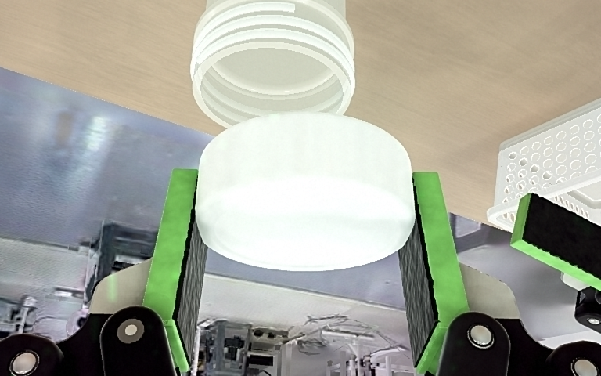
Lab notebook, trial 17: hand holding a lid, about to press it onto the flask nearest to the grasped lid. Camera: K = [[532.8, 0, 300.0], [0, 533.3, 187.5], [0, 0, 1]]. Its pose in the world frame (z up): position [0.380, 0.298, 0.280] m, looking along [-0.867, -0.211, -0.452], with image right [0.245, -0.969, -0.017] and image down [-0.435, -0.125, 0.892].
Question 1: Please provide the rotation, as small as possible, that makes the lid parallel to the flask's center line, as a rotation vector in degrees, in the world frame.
[0, -1, 0]

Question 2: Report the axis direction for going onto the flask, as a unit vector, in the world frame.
[0.00, 0.00, -1.00]

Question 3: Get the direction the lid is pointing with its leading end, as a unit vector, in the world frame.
[-0.02, 0.00, -1.00]

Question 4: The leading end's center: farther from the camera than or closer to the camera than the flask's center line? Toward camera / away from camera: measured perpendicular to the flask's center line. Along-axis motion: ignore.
closer

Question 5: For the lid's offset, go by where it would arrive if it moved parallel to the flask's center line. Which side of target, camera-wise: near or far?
Near.

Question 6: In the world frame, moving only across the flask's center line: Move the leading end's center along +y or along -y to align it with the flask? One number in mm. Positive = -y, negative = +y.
-9

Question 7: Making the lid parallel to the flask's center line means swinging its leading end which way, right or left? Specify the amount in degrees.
0°

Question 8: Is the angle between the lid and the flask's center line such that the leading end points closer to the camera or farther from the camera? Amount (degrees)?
1° farther

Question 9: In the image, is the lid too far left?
No

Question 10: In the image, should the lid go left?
Yes
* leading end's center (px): (304, 171)
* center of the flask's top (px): (271, 95)
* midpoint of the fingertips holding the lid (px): (304, 190)
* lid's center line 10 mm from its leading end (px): (304, 205)
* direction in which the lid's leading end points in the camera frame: [0.01, -0.88, 0.47]
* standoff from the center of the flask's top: 25 mm
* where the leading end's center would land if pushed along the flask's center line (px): (306, 92)
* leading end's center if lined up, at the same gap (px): (267, 173)
